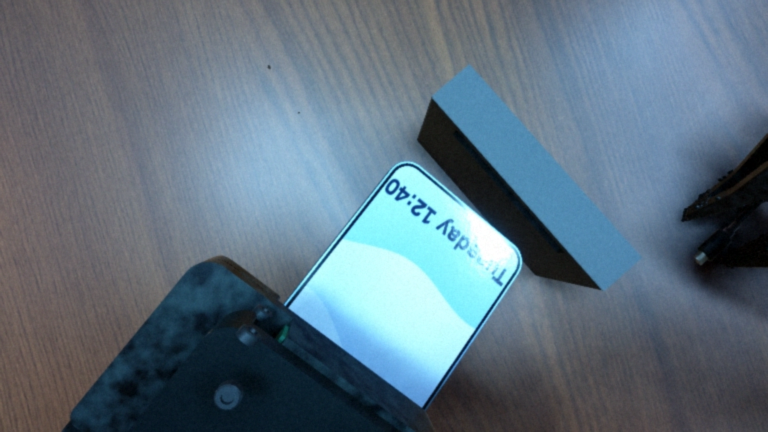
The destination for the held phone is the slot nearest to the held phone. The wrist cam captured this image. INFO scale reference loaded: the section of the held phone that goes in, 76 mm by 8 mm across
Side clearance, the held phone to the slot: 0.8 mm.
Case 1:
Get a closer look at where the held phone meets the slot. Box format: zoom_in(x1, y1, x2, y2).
zoom_in(290, 22, 700, 432)
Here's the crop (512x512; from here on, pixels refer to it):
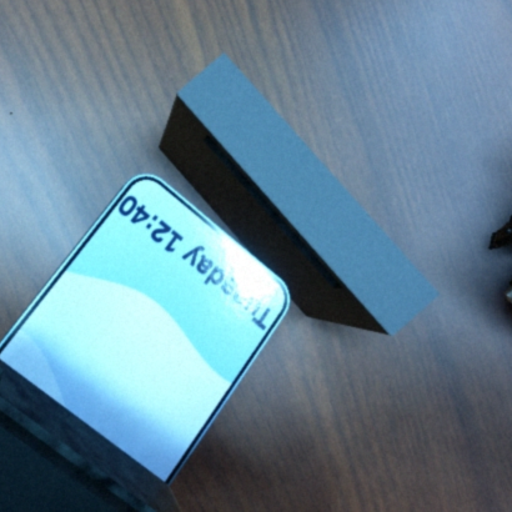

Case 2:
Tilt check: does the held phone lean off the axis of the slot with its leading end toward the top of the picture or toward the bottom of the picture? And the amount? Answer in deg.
Up, 12°

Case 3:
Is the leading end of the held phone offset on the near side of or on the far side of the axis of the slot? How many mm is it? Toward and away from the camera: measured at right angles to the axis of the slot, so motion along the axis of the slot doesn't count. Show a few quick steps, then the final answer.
Leading end at (218, 230), slot at (271, 212)
Gap along the axis ≈ 21.9 mm
Pushed straight in, it lands at (262, 192)
Its miss has a component of 7.1 px to the near side
Scale that way ≈ 0.81 px/mm
Offset = 7.1 / 0.81 = 8.8 mm
So: Near side, 8.8 mm

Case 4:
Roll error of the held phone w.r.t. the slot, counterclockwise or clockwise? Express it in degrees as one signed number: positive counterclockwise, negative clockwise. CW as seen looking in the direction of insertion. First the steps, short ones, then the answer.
Across its leading end, its midline runs from (149, 173) to (285, 286)
Matched to the slot, that would run from (147, 176) to (290, 286)
So it's rolled about 8° clockwise
So: -8

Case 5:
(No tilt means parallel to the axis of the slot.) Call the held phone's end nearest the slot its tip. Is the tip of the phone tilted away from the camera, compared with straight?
Yes

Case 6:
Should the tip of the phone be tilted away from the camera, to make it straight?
No

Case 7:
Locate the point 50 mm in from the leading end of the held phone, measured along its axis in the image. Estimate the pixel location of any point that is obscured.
(138, 340)

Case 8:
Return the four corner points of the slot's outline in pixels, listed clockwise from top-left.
(207, 133), (344, 288), (333, 288), (203, 140)

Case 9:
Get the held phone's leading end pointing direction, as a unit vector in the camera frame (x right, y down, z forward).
[0.60, -0.78, 0.19]

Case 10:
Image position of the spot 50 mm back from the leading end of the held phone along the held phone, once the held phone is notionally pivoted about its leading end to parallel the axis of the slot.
(116, 319)
